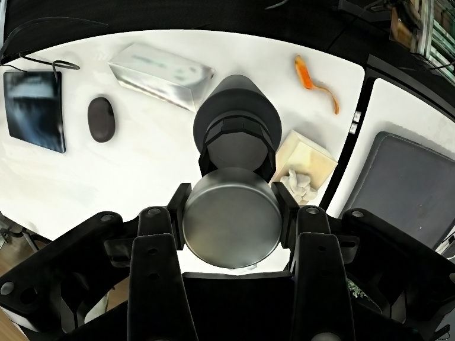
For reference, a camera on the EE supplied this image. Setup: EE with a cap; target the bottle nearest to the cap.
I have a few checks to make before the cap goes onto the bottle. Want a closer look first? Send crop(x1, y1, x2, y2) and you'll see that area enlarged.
crop(130, 60, 350, 280)
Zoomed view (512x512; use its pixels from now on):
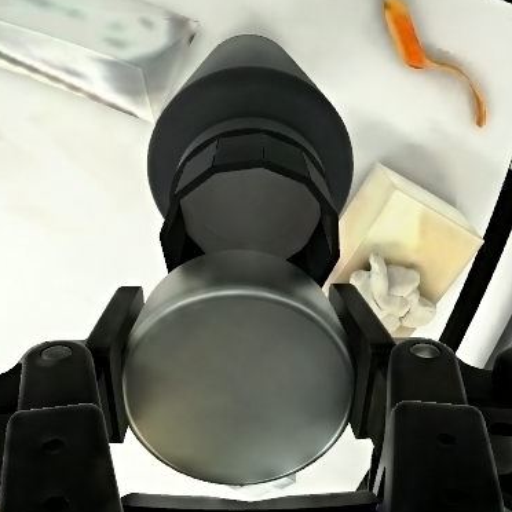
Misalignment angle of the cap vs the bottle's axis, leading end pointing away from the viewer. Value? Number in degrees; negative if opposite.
14
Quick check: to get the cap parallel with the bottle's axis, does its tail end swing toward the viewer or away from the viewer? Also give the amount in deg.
14° away
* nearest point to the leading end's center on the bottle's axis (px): [250, 271]
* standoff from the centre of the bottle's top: 11.2 mm
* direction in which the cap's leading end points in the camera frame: [0.03, -0.27, 0.96]
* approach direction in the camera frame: [0.04, -0.50, 0.86]
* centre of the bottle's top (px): [250, 246]
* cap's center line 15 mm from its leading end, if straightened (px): [236, 392]
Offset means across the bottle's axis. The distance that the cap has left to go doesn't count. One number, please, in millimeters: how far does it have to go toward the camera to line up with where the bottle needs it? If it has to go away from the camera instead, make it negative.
+22.0 mm
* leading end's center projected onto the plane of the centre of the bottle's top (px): [238, 320]
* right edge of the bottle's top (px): [341, 248]
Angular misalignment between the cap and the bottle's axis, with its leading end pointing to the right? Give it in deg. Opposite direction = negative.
-1
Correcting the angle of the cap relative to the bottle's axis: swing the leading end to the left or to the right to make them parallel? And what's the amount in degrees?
1° right
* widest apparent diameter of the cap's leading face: 202 px
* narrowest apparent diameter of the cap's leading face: 179 px
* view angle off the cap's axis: 27°
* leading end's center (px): [237, 347]
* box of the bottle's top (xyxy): [159, 160, 340, 319]
